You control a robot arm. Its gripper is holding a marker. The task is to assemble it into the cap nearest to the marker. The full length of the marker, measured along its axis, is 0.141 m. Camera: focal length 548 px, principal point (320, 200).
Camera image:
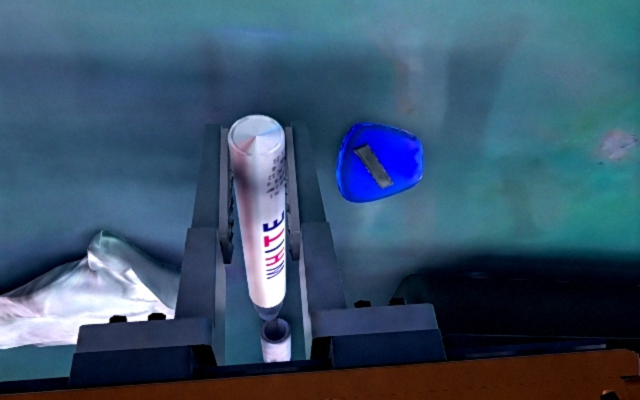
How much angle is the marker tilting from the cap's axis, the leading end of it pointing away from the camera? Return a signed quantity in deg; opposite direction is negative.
9
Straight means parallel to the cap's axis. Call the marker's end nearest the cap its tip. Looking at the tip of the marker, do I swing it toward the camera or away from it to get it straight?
Toward
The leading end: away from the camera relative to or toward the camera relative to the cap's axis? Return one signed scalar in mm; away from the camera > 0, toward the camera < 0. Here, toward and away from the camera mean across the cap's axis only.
2.5
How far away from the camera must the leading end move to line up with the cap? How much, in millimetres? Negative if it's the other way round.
-2.5
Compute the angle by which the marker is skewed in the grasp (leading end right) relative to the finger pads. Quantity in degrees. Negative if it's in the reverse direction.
0
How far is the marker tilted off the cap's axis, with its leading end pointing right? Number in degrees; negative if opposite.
0
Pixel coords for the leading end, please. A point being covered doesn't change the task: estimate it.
(269, 319)
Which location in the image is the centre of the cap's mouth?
(275, 330)
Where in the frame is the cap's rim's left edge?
(264, 331)
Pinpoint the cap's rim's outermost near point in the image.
(276, 340)
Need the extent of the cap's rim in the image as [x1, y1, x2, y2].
[264, 320, 286, 340]
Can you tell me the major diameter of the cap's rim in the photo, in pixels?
22 px
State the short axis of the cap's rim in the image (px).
20 px
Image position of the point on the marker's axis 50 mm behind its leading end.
(266, 275)
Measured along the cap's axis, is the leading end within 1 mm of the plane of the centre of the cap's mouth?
no
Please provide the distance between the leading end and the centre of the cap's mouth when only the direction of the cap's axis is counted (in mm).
6.8 mm
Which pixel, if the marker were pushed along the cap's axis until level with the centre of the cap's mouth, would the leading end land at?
(270, 326)
